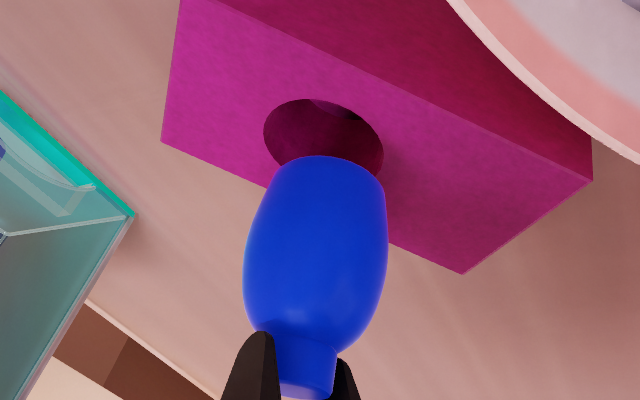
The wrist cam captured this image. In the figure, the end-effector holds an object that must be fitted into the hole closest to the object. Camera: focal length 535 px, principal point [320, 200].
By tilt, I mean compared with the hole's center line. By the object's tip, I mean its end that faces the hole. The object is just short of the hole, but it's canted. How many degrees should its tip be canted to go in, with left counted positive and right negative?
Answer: -7°

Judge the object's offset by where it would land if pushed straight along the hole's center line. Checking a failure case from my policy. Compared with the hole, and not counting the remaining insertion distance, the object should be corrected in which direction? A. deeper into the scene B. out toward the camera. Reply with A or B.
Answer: A

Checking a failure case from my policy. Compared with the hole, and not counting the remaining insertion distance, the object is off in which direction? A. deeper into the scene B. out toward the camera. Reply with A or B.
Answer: B

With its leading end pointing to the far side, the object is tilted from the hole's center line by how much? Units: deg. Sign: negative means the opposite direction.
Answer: -4

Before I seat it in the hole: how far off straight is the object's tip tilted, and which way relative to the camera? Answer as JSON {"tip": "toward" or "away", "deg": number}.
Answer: {"tip": "toward", "deg": 4}

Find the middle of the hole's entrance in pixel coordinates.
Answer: [322, 147]

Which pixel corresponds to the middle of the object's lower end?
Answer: [328, 186]

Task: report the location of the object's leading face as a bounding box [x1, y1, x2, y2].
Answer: [273, 152, 385, 216]

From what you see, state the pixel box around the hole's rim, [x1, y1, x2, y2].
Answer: [263, 99, 383, 188]

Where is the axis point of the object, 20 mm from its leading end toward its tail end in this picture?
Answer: [312, 275]

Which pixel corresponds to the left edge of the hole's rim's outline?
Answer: [263, 126]

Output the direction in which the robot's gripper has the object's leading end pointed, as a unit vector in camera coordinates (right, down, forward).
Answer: [0.16, -0.84, 0.52]

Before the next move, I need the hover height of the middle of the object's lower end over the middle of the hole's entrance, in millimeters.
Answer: 12.0

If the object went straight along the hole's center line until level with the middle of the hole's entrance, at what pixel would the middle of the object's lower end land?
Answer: [342, 145]
